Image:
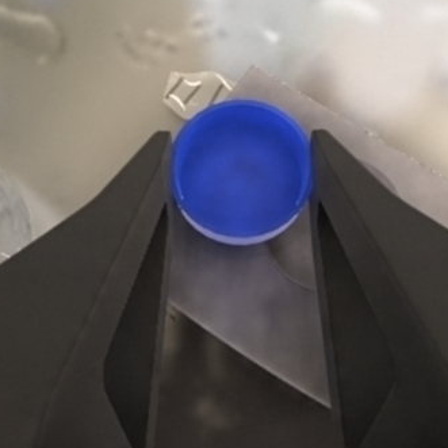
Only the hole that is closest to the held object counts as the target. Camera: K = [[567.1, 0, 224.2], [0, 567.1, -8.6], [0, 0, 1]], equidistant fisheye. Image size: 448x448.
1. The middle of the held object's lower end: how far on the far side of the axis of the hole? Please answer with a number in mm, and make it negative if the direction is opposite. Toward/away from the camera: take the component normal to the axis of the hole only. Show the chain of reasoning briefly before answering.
Leading end at (240, 180), hole at (335, 221)
Gap along the axis ≈ 3.0 mm
Pushed straight in, it lands at (240, 184)
Its miss has a component of 11.9 px farther from the camera
Scale that way ≈ 4.31 px/mm
Offset = 11.9 / 4.31 = 2.8 mm
Answer: 2.8
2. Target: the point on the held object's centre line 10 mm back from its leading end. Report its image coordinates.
(241, 167)
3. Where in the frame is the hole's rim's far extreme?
(350, 156)
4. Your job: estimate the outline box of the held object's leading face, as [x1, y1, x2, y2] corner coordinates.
[174, 119, 307, 245]
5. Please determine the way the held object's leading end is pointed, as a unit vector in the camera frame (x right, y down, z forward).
[0.01, 0.57, 0.82]
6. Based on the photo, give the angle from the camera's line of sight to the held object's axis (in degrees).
16
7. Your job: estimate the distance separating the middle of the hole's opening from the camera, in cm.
12.8 cm
